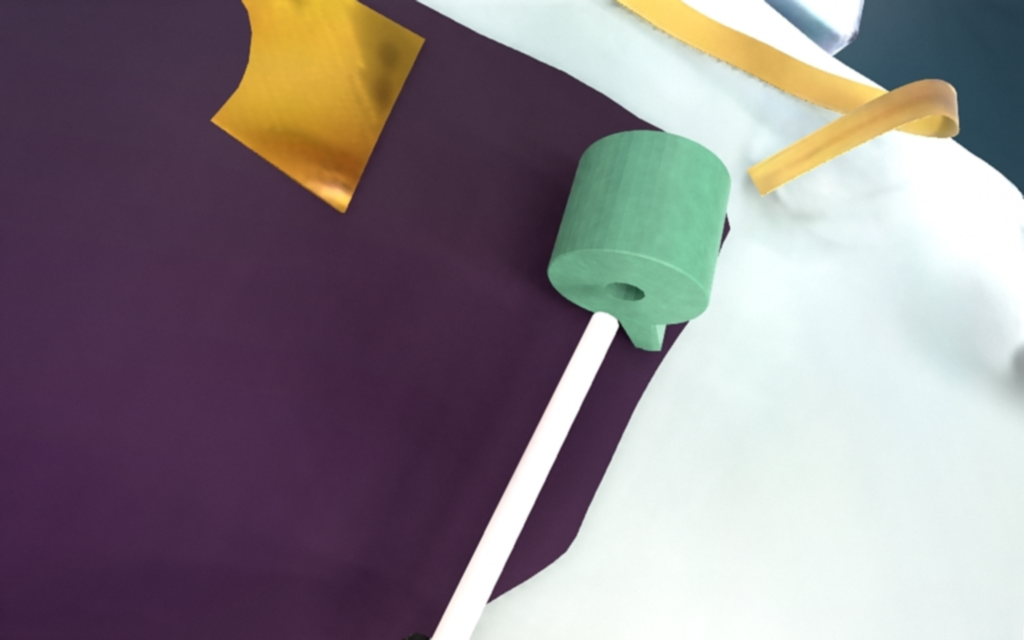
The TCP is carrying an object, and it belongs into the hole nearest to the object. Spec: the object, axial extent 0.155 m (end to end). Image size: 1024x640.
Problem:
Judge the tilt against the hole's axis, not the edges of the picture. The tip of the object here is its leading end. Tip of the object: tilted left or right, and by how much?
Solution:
Right by 11°

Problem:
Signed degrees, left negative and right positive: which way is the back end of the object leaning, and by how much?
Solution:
-11°

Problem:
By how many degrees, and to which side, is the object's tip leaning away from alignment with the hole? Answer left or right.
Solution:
11 degrees, right

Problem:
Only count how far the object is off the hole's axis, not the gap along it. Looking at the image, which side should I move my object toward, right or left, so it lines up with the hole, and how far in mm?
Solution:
Right, 3.3 mm

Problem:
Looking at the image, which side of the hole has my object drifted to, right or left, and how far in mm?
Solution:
Left, 3.3 mm
